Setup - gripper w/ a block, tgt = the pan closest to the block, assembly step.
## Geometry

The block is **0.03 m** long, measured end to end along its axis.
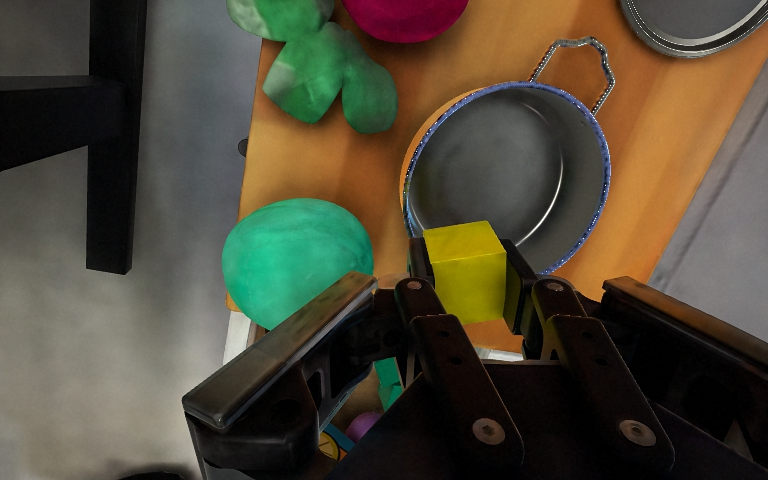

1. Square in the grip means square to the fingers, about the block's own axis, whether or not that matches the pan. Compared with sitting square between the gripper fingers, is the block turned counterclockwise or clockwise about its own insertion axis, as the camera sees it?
Counterclockwise
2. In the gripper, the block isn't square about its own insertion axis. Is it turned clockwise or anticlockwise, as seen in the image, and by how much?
anticlockwise, 8°
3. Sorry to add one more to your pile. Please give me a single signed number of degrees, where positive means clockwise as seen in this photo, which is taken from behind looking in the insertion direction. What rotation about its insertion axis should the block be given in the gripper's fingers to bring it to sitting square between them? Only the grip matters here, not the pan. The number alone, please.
8
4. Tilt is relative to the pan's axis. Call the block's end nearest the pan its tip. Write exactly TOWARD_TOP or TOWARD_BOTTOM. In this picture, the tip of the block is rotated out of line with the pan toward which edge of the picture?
TOWARD_TOP
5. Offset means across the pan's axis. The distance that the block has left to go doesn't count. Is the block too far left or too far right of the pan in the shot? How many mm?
Left, 29.0 mm
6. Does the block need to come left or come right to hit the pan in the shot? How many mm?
Right, 29.0 mm
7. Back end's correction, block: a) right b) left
a
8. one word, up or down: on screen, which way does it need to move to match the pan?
up
